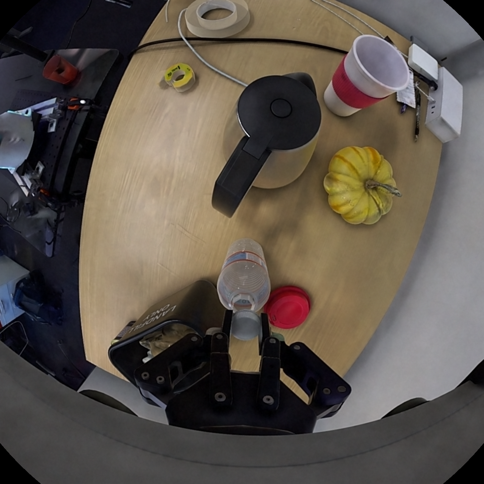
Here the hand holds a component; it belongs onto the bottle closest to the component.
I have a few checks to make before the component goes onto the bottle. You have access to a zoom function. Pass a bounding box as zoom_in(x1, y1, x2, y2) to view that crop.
zoom_in(200, 270, 300, 370)
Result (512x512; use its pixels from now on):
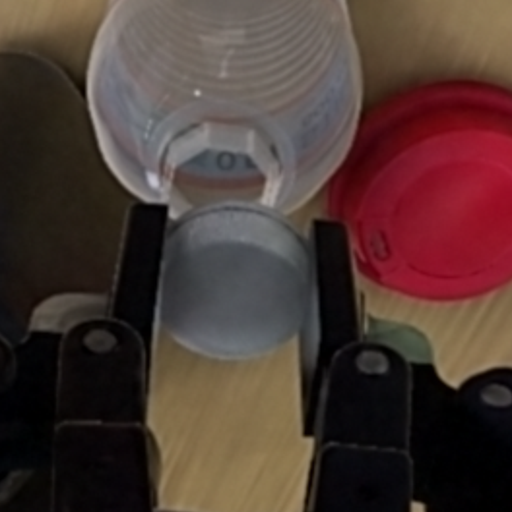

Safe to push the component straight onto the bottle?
Not yet. Move the component 3 mm to the left and 6 mm toward the viewer. Then slide it straight on.
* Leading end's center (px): (233, 264)
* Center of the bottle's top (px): (219, 193)
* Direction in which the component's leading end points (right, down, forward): [0.04, -0.25, 0.97]
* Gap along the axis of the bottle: 16 mm
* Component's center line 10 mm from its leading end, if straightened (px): (232, 295)
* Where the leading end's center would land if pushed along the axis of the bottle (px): (235, 218)
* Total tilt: 1 degree
